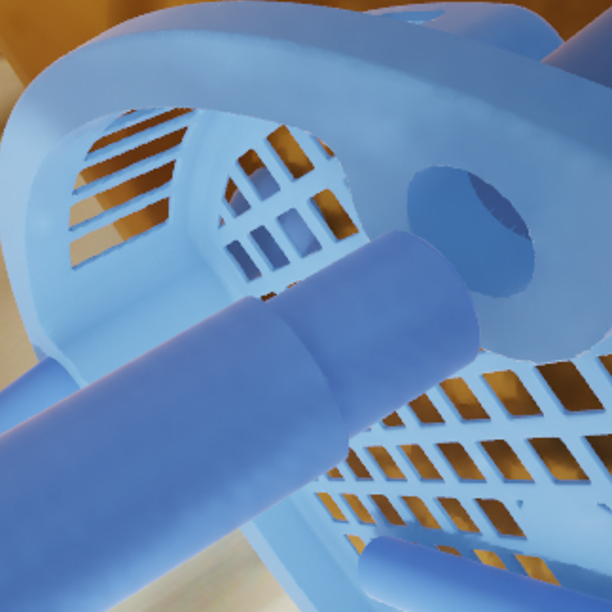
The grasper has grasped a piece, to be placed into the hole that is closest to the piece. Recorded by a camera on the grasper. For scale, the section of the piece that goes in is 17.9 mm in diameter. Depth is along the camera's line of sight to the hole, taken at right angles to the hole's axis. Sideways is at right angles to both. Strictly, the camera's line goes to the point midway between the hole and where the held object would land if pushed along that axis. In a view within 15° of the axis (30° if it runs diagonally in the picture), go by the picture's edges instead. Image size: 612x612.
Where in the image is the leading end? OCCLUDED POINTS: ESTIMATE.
x=432, y=294

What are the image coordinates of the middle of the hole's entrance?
x=467, y=233

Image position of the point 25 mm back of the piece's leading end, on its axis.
x=255, y=400

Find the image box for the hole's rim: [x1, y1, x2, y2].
[406, 166, 534, 297]

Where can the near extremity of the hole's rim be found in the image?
x=505, y=199

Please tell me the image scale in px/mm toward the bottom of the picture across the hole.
8.3

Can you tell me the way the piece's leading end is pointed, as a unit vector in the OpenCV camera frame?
[0.85, -0.47, 0.24]

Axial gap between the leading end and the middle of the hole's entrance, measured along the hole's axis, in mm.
10 mm

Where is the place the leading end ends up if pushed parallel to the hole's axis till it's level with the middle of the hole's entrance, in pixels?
x=485, y=248

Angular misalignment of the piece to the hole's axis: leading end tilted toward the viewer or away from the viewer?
toward

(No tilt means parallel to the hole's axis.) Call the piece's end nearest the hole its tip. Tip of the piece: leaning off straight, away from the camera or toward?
Toward

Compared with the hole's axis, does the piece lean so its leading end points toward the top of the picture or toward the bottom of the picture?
down

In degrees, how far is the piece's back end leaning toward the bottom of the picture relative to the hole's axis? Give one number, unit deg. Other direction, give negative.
-9

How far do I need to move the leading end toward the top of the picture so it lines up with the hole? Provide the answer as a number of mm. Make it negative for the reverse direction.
3
